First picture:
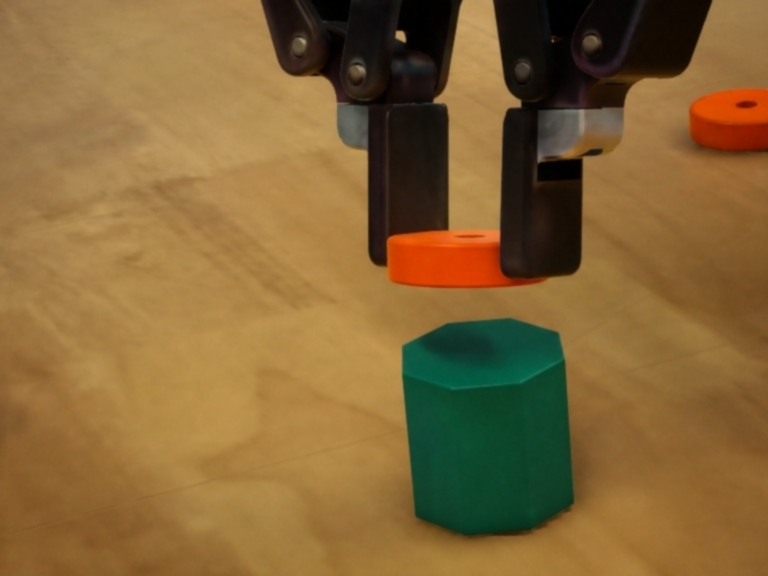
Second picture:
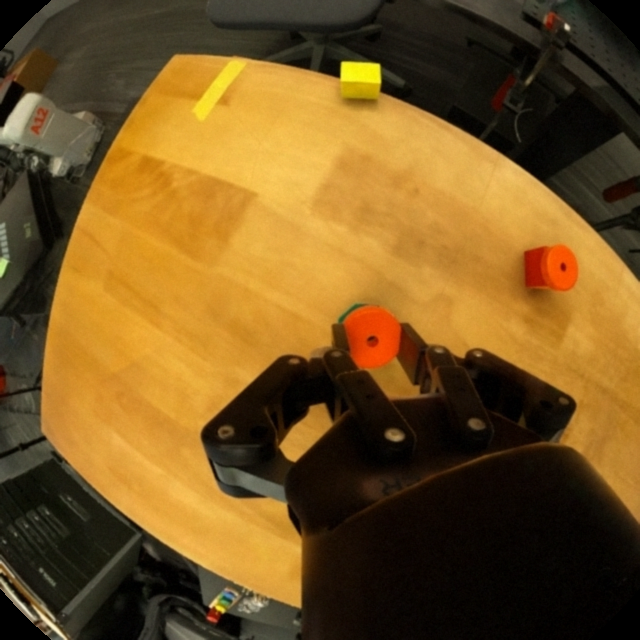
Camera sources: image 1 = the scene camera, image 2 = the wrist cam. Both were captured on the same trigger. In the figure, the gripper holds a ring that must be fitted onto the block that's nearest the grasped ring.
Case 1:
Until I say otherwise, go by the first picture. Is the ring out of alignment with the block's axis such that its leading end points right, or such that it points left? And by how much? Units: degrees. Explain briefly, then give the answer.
Leading end at (468, 280)
10 mm back along its center line: (468, 236)
If it were straight, that would be at (465, 239)
The difference has a component of 3.2 px right
At about 4.41 px/mm, that's 3.2 / 4.41 = 0.7 mm
Its tail end leans asin(0.7 / 10) = 4° that way, so its leading end points left
So: left, 4°

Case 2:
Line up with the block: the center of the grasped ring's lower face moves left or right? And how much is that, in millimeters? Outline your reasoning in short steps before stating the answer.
Leading end at (468, 280), block at (482, 351)
Gap along the axis ≈ 17.6 mm
Pushed straight on, it lands at (474, 350)
Its miss has a component of 7.8 px left
Scale that way ≈ 4.34 px/mm
Offset = 7.8 / 4.34 = 1.8 mm
So: right, 1.8 mm

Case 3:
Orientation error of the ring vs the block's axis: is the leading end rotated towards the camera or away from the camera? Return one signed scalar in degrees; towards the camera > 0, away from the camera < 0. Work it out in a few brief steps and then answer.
Leading end at (468, 280)
10 mm back along its center line: (468, 236)
If it were straight, that would be at (465, 239)
The difference has a component of 4.5 px away from the camera
At about 1.6 px/mm, that's 4.5 / 1.6 = 2.8 mm
Its tail end leans asin(2.8 / 10) = 16° that way, so its leading end points towards the camera
So: 16
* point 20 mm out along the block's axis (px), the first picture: (476, 271)
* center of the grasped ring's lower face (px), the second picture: (369, 334)
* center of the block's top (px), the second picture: (364, 332)
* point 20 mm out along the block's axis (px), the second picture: (366, 336)
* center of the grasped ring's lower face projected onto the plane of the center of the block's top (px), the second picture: (367, 331)
